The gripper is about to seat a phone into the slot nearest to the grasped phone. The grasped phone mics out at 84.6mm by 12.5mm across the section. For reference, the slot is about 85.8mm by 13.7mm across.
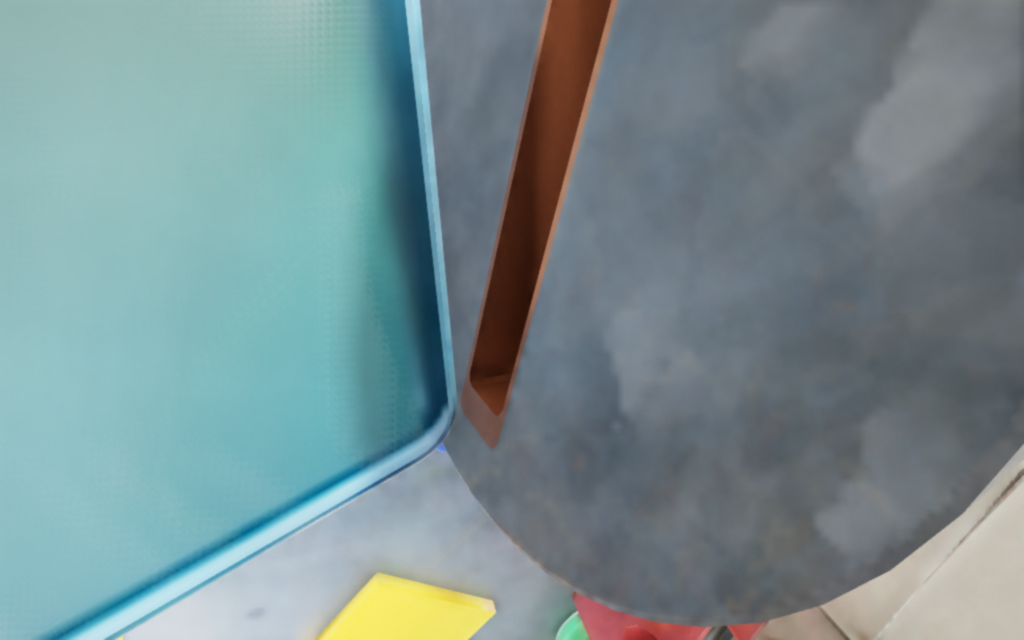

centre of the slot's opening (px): (531, 201)
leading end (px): (422, 211)
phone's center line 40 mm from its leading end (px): (80, 312)
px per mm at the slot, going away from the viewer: 3.5
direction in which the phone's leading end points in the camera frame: [0.78, -0.37, 0.51]
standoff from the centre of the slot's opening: 22.1 mm
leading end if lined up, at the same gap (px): (410, 193)
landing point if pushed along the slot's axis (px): (546, 216)
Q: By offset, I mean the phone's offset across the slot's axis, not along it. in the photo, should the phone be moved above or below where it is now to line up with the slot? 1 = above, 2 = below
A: 1
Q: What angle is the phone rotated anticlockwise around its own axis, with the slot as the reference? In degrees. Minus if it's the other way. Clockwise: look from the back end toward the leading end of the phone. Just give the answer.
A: 1
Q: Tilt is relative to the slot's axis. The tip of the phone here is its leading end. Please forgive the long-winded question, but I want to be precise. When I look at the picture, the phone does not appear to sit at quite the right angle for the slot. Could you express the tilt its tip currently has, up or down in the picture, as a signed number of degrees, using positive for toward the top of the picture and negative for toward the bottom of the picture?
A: +17°
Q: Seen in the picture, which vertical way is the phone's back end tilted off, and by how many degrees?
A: Down, 17°
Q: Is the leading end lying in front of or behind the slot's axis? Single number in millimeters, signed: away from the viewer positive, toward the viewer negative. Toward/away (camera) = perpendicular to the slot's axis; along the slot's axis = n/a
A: -4.4
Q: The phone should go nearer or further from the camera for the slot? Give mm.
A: Further, 4.4 mm.
